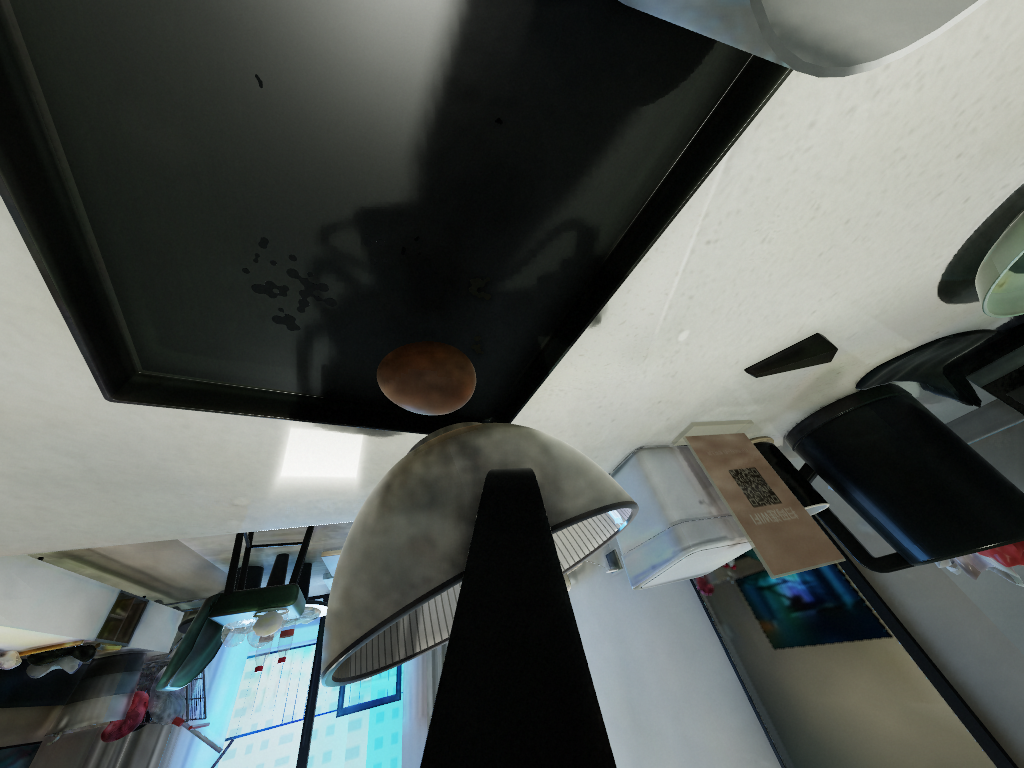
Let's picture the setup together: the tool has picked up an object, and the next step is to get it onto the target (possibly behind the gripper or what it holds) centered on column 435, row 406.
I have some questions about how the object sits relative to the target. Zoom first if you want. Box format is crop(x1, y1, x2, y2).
crop(350, 360, 570, 580)
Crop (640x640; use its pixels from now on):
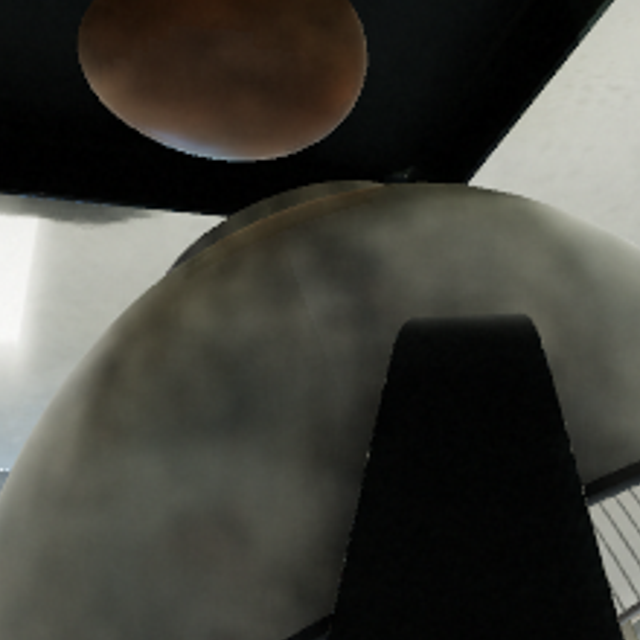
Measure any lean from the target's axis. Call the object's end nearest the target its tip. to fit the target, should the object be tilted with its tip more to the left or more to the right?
right
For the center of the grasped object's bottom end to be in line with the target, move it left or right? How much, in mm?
left, 6.4 mm
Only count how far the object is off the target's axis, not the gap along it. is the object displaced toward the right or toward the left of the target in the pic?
toward the right
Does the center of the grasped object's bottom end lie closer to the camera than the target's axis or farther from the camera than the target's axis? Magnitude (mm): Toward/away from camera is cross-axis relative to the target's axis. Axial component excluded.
closer, 1.0 mm
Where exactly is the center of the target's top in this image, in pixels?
(248, 135)
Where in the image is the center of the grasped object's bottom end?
(294, 269)
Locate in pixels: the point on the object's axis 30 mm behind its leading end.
(358, 434)
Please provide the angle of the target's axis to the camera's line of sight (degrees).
52 deg
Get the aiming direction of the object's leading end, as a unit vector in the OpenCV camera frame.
[-0.43, -0.69, 0.58]
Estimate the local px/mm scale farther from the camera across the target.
3.3
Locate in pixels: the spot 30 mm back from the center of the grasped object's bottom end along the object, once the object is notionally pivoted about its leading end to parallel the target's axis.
(308, 449)
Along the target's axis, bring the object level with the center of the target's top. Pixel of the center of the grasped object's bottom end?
(283, 129)
